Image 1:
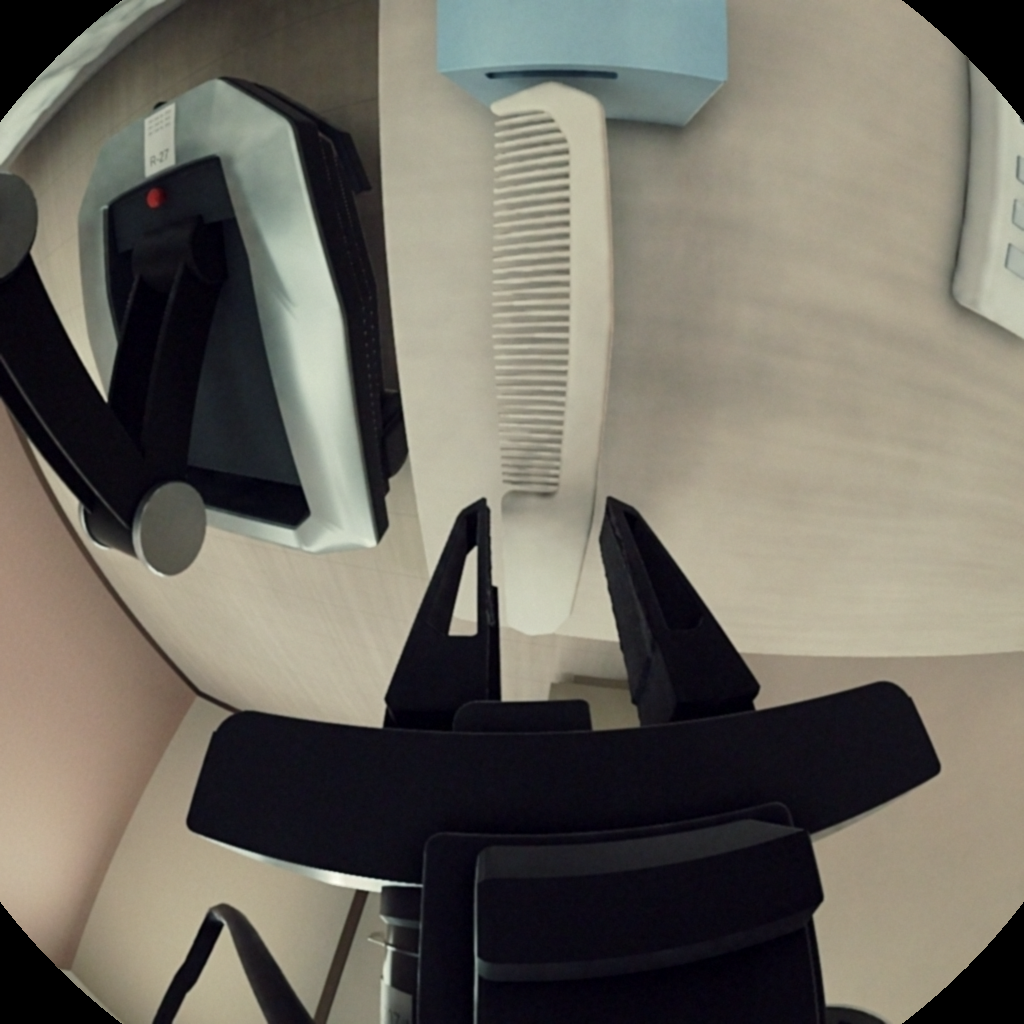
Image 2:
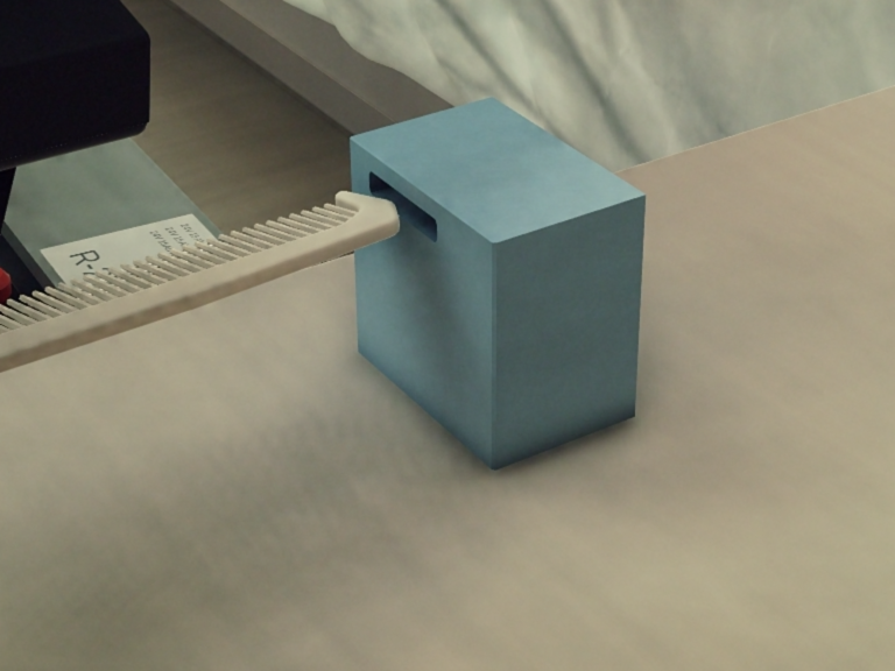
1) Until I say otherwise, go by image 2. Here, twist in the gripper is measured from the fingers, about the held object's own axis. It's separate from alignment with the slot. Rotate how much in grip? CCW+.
-20.3°
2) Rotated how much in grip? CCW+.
+20.3°
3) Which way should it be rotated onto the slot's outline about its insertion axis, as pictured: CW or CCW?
CW
